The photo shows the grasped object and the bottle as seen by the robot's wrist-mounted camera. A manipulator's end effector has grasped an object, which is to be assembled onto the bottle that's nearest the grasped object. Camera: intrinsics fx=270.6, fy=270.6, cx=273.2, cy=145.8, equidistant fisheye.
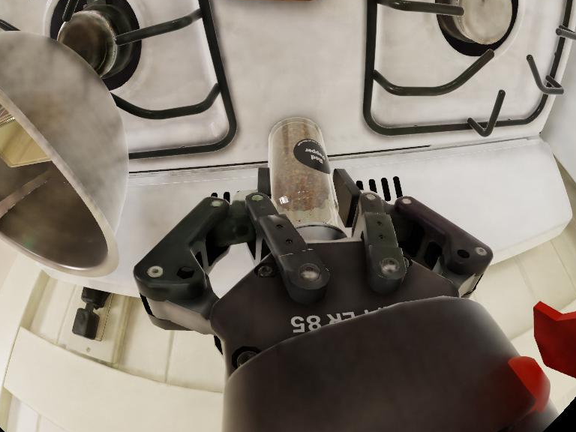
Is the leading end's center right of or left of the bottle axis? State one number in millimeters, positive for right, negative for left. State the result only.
+0.5
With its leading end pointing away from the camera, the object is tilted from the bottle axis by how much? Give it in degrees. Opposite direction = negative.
+9
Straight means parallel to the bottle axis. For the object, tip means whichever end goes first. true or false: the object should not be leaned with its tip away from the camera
true
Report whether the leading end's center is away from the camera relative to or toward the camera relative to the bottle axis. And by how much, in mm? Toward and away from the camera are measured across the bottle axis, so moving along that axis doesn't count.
Away, 0.1 mm
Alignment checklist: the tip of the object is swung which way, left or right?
left
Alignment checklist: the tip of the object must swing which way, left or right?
right
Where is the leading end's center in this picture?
[307, 251]
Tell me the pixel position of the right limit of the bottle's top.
[339, 232]
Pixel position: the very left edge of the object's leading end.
[265, 256]
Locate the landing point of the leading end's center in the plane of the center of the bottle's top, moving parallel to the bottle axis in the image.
[306, 236]
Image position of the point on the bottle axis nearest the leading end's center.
[306, 251]
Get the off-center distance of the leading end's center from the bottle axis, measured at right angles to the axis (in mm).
0.5 mm
